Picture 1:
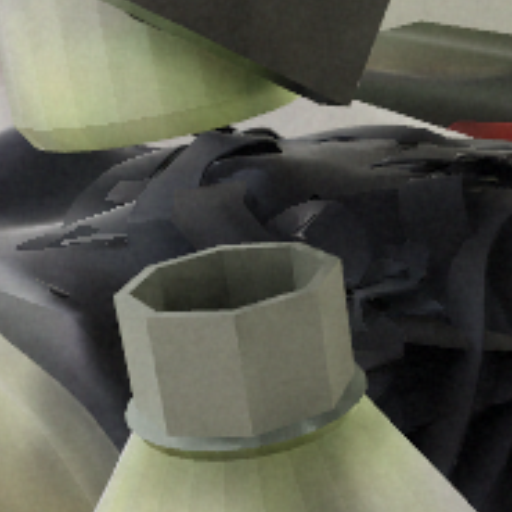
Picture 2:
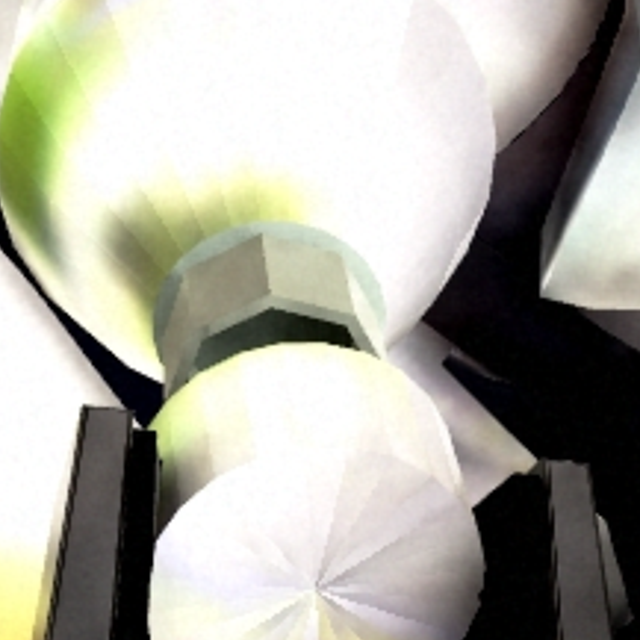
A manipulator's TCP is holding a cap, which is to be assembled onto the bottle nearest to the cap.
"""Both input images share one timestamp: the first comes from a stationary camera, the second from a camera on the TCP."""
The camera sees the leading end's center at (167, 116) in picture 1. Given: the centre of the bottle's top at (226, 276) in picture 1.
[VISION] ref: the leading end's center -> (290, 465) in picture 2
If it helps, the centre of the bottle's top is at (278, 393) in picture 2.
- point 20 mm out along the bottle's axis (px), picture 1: (196, 82)
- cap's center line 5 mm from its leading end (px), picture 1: (157, 63)
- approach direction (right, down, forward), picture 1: [0.15, 0.93, 0.35]
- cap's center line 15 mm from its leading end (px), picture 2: (312, 578)
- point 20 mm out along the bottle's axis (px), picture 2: (294, 520)
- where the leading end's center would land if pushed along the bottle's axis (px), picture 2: (276, 356)
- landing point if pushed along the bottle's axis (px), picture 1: (196, 291)

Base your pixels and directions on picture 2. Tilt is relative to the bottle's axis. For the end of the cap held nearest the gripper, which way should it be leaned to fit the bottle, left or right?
left

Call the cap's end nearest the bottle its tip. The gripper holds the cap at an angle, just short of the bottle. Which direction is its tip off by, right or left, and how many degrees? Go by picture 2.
Left, 3 degrees

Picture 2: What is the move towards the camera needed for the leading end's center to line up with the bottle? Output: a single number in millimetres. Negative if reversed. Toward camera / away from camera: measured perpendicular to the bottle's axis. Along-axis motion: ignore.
-4.5

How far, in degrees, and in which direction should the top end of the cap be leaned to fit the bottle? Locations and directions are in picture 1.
2° to the right

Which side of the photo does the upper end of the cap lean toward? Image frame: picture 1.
The left.
